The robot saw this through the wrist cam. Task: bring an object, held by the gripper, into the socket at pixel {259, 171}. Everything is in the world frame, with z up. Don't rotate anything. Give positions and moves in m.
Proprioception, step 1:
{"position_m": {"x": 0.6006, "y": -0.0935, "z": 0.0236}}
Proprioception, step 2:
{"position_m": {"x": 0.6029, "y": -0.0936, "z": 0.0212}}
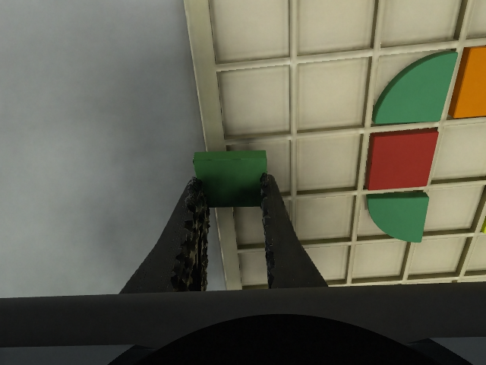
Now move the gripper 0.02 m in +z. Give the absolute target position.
{"x": 0.6029, "y": -0.0936, "z": 0.0412}
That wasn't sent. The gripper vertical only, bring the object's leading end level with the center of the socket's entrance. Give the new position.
{"x": 0.6029, "y": -0.0936, "z": 0.0057}
